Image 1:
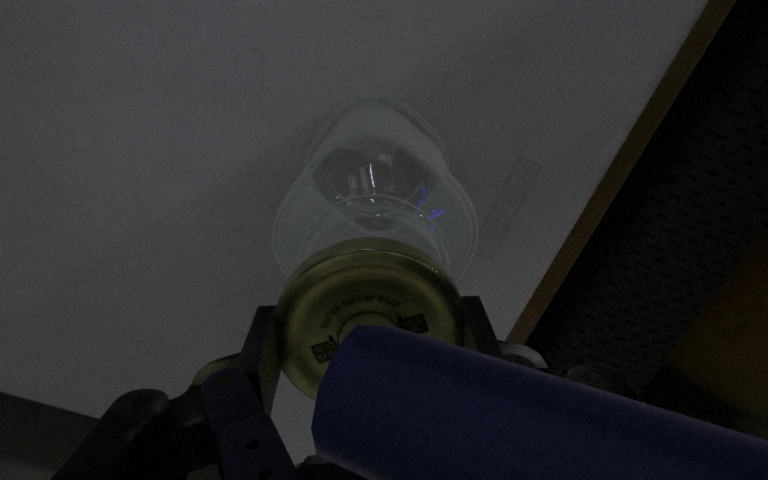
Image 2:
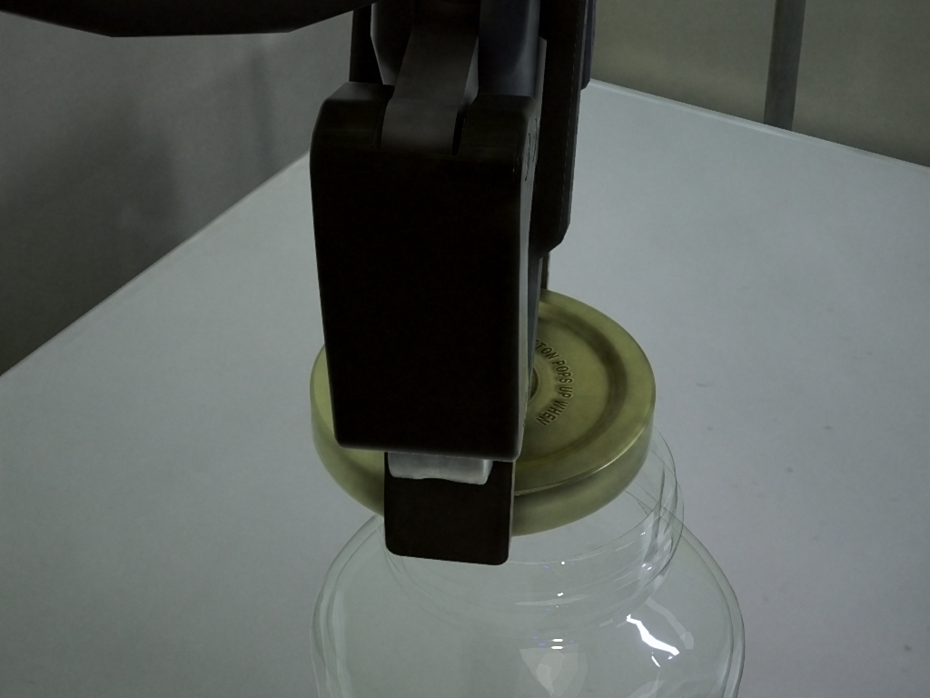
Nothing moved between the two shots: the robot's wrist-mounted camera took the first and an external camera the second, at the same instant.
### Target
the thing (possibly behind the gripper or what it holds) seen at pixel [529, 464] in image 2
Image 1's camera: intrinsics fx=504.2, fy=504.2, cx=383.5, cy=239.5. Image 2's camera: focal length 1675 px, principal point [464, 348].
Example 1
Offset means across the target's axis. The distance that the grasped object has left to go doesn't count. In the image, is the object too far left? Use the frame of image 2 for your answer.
Yes

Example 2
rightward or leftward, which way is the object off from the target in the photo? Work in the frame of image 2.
leftward

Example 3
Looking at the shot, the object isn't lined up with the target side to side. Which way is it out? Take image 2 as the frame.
Left

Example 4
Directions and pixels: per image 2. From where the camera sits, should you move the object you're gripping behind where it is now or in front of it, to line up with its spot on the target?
In front

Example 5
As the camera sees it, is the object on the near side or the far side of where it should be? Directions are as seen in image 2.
the far side
